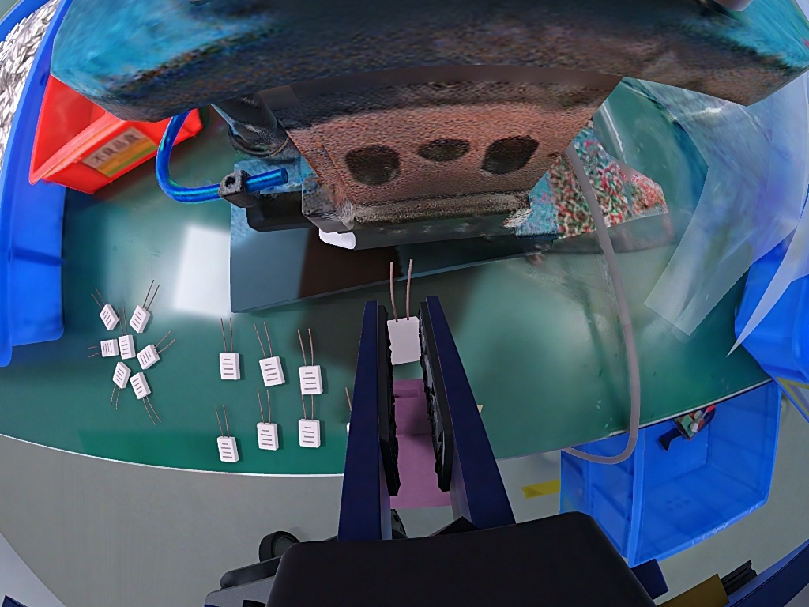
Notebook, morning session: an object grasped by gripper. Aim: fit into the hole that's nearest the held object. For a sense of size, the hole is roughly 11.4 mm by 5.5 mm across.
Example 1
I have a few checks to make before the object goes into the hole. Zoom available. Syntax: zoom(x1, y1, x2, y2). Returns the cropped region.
zoom(270, 230, 520, 480)
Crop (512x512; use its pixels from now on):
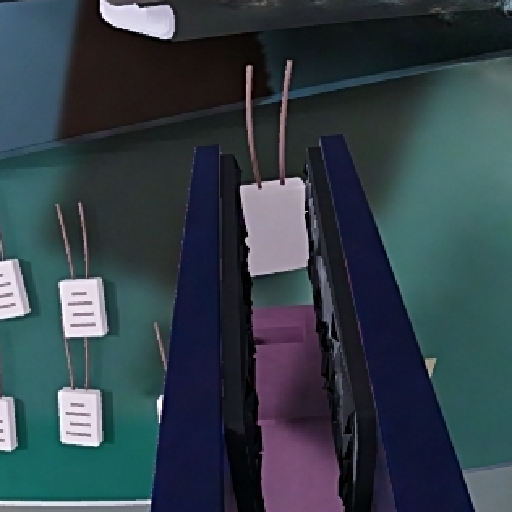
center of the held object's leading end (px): [277, 266]
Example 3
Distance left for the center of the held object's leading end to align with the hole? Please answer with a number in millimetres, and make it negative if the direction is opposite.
+1.7
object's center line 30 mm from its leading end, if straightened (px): [261, 90]
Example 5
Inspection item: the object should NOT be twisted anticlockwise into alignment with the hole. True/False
True
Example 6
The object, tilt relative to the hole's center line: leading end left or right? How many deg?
left, 1°
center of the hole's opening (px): [274, 335]
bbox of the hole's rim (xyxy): [242, 325, 306, 346]
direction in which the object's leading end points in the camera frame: [0.07, 0.93, 0.35]
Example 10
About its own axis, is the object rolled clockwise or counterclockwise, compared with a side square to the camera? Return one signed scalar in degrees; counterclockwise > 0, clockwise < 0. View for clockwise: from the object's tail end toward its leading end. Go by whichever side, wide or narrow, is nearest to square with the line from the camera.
+10
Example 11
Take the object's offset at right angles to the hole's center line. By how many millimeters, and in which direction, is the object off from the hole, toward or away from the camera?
4.7 mm toward the camera
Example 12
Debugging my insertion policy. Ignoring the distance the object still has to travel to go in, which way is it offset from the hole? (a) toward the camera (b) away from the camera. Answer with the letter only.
a
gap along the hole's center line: 16.6 mm
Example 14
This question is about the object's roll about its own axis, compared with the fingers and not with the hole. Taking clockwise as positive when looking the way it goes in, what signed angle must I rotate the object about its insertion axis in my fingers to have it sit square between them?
10°
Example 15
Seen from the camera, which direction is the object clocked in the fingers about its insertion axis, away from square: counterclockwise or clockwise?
counterclockwise
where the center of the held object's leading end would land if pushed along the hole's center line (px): [285, 349]
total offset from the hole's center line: 5.0 mm
